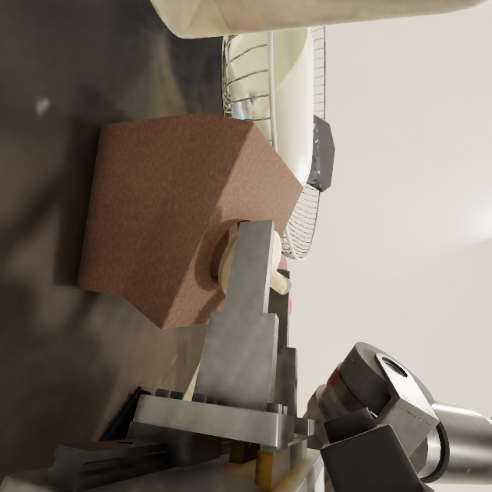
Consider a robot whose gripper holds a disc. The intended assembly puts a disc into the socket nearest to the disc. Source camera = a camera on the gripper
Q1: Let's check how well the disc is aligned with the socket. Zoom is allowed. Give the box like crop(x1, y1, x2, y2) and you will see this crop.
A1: crop(160, 190, 310, 340)
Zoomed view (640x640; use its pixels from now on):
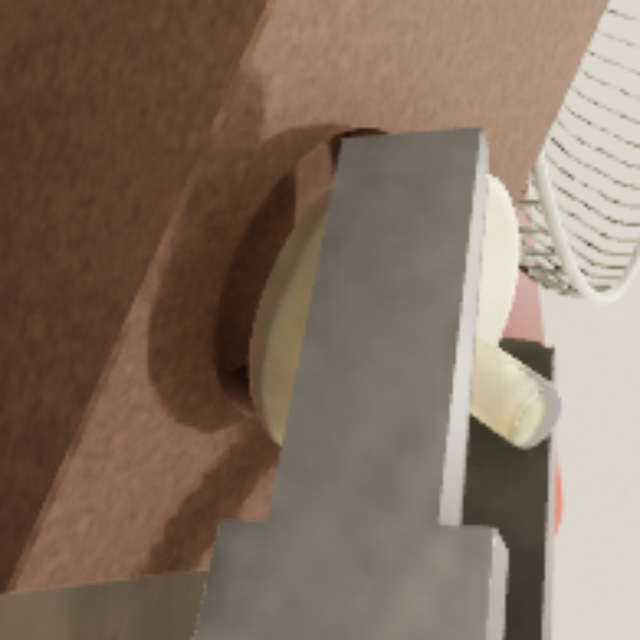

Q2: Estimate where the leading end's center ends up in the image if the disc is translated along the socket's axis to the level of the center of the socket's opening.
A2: (302,270)

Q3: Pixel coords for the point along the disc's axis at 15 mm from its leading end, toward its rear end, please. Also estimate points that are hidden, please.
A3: (453,345)

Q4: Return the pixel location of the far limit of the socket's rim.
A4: (389,309)

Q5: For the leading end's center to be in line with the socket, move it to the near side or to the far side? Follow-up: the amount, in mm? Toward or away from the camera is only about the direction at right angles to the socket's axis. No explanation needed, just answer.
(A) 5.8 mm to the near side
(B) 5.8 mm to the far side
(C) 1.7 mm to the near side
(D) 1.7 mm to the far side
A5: B

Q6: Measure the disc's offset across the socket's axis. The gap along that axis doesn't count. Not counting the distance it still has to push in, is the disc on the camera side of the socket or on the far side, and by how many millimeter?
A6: On the camera side, 5.8 mm.

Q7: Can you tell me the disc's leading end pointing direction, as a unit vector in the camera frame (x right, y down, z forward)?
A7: [-0.78, -0.35, 0.51]

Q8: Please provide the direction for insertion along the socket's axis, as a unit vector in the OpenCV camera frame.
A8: [-0.78, -0.37, 0.50]

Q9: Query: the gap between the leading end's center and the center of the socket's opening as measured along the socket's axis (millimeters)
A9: 8.9

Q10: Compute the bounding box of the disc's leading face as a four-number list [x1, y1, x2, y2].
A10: [243, 143, 449, 444]

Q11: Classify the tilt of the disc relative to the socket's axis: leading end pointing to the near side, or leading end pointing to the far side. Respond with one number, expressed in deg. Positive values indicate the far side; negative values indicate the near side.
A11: 1

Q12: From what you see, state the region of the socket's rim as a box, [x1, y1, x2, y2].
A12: [213, 127, 418, 418]

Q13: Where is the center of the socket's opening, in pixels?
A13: (325,276)

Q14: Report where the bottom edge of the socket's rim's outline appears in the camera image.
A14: (253,417)

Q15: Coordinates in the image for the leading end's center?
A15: (355,297)
